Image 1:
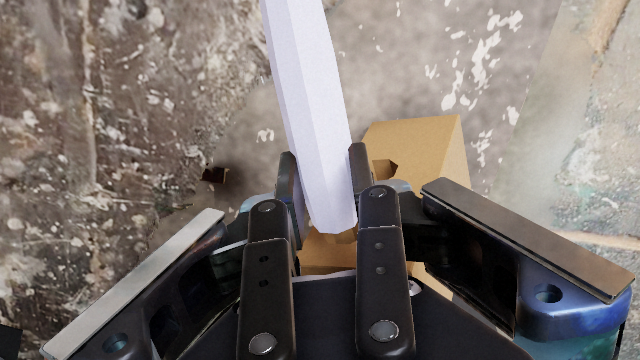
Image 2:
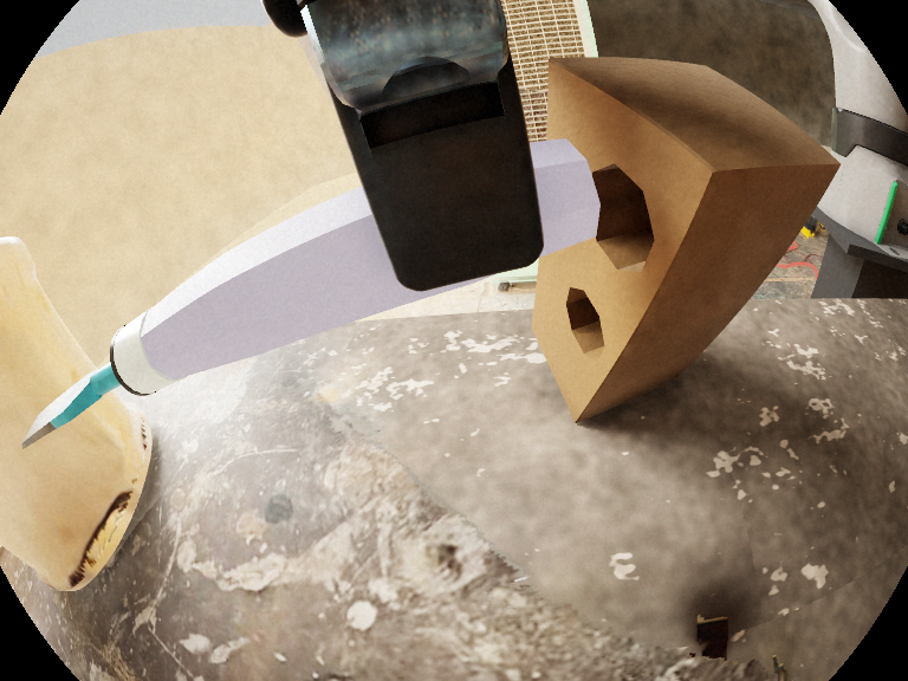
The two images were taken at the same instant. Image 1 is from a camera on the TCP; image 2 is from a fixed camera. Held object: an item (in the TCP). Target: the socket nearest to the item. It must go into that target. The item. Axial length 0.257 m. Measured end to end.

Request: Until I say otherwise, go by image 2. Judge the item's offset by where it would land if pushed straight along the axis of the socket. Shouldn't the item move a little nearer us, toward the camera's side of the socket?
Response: No
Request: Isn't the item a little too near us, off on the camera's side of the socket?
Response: Yes
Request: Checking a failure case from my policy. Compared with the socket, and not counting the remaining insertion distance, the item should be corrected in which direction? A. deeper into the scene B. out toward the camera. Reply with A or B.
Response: A
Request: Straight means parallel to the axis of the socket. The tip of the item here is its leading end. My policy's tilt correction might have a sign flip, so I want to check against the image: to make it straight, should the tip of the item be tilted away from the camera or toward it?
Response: The tip should be tilted away from the camera.
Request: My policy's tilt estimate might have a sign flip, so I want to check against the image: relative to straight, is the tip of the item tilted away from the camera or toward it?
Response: The tip is tilted toward the camera.
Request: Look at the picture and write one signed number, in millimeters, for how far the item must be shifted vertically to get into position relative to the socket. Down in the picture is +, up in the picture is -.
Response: +7.7 mm
